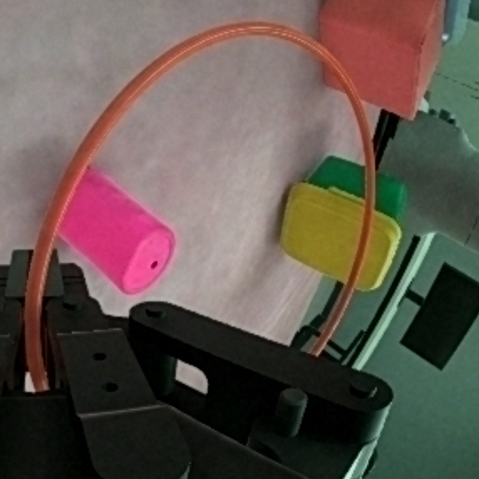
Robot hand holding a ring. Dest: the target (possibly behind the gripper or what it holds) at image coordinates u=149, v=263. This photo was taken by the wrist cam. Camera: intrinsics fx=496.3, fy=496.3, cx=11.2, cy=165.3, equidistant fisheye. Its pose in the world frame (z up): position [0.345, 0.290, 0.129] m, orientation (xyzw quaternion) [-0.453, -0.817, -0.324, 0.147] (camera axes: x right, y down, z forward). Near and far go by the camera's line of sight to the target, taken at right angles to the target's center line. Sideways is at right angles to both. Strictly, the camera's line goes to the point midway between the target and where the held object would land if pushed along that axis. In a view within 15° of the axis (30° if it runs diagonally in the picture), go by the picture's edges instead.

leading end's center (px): [244, 267]
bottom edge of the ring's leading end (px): [111, 457]
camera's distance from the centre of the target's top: 17.6 cm
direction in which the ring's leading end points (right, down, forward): [-0.33, -0.20, 0.92]
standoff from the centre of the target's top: 32.5 mm
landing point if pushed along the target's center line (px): [169, 219]
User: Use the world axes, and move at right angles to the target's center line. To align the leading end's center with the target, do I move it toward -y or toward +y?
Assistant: +y
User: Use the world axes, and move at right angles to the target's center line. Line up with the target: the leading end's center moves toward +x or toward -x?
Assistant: +x
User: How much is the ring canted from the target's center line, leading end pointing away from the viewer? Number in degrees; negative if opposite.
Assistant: +18.9
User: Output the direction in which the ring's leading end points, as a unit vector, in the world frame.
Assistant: [0.07, 0.32, -0.94]
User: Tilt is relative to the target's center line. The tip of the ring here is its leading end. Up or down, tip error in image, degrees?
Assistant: Down 3.4°
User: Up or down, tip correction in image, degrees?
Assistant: Up 3.4°
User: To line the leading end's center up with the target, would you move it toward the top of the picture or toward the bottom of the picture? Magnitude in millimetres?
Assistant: 16.2 mm down
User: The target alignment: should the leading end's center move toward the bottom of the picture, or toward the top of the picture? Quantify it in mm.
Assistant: 16.2 mm down
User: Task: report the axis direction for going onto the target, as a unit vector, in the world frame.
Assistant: [0.00, 0.00, -1.00]
